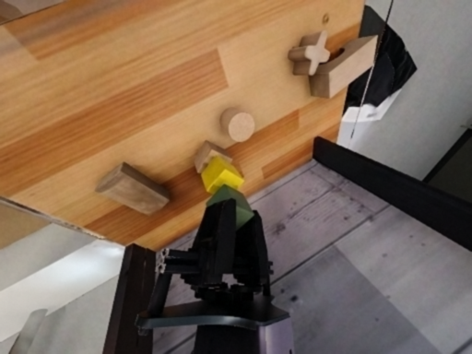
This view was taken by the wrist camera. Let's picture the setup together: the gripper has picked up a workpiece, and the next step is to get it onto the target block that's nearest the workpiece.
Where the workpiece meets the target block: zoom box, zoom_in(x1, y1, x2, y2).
zoom_in(170, 170, 270, 270)
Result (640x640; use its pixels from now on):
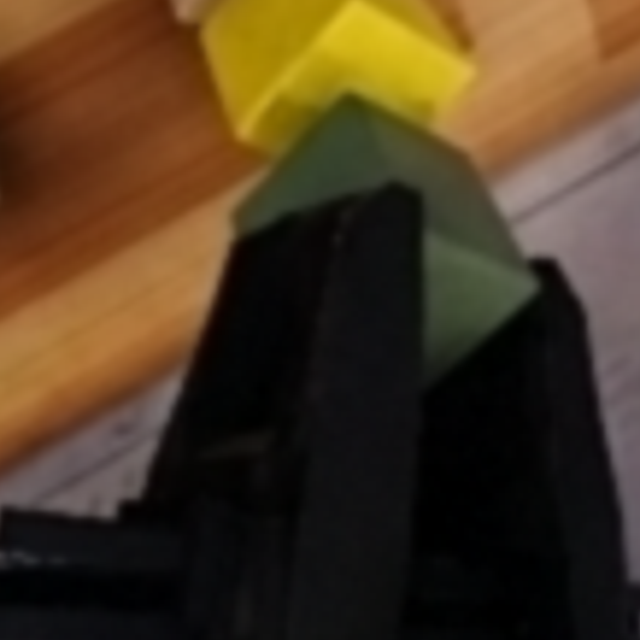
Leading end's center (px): (352, 182)
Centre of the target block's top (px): (363, 106)
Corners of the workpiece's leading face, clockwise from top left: (349, 83), (471, 151), (354, 265), (224, 215)
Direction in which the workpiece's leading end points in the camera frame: [-0.31, -0.58, 0.76]
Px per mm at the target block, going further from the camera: 4.9
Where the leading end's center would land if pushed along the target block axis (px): (344, 166)
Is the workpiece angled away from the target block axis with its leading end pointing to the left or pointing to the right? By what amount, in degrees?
Right, 5 degrees
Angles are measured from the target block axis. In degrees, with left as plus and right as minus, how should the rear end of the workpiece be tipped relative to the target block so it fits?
-5°
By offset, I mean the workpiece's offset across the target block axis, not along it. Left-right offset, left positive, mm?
6.8 mm
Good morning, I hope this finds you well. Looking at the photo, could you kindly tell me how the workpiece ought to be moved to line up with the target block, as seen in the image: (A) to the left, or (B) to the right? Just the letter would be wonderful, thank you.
B
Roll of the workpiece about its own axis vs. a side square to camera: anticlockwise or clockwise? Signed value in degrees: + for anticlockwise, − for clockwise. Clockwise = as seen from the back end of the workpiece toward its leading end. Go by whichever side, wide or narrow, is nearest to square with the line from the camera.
+34
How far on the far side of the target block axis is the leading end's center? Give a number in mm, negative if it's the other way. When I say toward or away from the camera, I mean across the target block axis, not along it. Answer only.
+9.5
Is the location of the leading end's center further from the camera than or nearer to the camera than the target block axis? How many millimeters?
Further, 9.5 mm
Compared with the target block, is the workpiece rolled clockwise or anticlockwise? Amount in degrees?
Clockwise, 1 degree
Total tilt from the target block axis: 5 degrees
